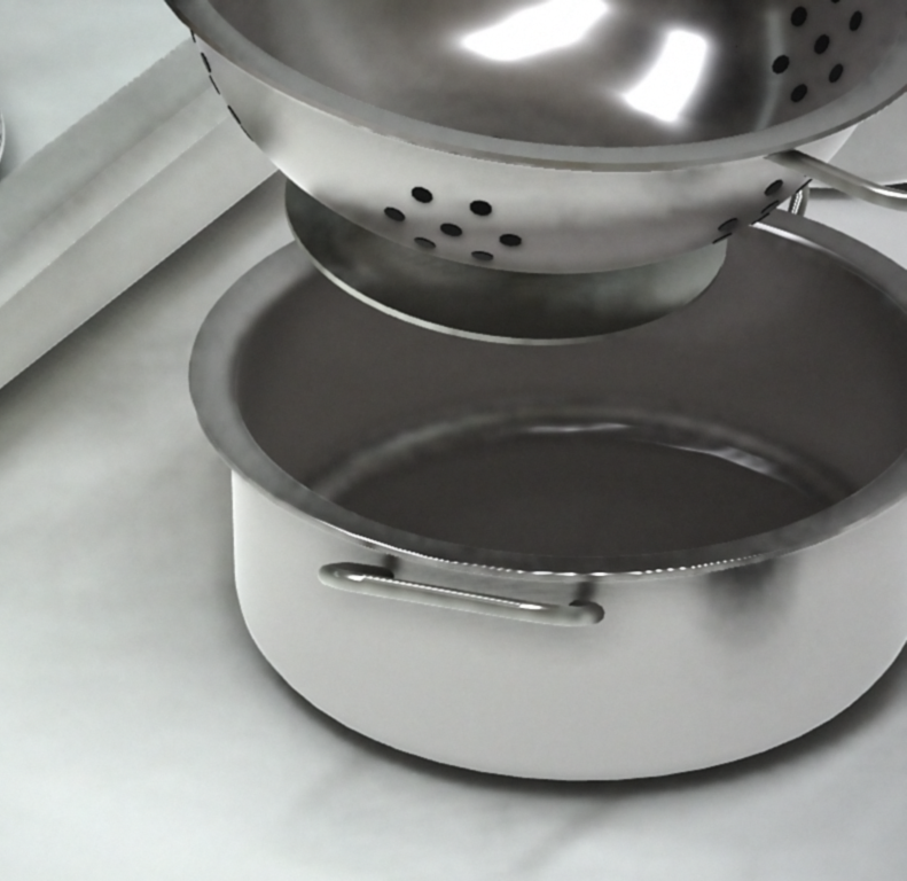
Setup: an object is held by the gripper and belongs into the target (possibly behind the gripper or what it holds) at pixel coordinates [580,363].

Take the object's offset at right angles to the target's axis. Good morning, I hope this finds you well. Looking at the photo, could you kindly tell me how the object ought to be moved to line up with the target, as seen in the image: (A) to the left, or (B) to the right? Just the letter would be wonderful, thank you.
B
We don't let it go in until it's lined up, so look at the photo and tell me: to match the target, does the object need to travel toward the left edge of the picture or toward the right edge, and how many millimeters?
Toward the right edge, 9.7 mm
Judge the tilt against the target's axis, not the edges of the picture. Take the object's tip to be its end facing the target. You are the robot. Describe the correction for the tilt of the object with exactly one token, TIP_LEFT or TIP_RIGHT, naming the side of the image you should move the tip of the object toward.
TIP_RIGHT
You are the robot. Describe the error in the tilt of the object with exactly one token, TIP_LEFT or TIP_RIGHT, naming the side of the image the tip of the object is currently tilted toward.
TIP_LEFT
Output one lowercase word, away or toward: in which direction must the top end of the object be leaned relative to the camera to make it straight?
away
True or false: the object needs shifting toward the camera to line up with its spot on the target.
True
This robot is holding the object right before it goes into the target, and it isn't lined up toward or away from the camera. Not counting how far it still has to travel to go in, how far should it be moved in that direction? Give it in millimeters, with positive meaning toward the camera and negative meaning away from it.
+4.2 mm
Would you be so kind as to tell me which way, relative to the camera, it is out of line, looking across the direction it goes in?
Away from the camera
